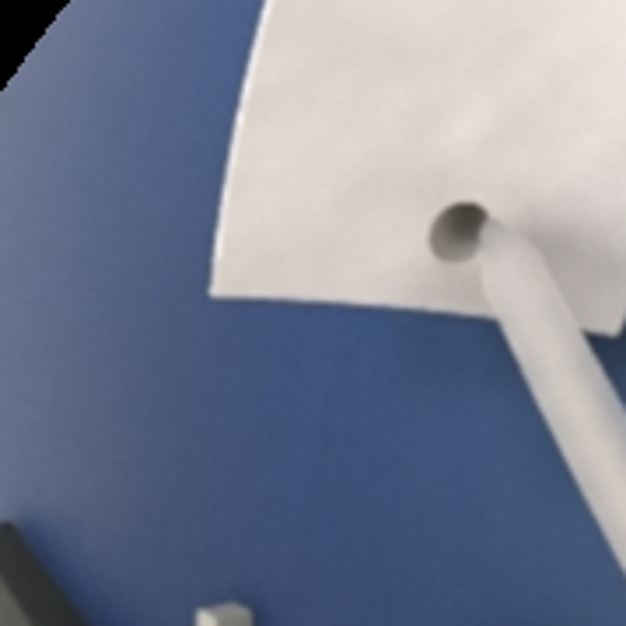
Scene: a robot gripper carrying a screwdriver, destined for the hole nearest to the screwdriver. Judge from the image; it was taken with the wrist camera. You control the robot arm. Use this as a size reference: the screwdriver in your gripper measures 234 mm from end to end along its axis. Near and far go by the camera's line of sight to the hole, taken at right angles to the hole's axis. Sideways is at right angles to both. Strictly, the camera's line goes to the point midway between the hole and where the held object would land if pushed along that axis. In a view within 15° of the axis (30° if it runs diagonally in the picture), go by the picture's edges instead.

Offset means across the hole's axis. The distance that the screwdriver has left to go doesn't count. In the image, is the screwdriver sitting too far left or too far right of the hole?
Right
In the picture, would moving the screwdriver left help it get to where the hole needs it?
Yes
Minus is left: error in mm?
3.0 mm
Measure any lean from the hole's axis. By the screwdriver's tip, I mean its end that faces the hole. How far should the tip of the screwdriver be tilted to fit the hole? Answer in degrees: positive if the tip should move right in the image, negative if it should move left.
+18°
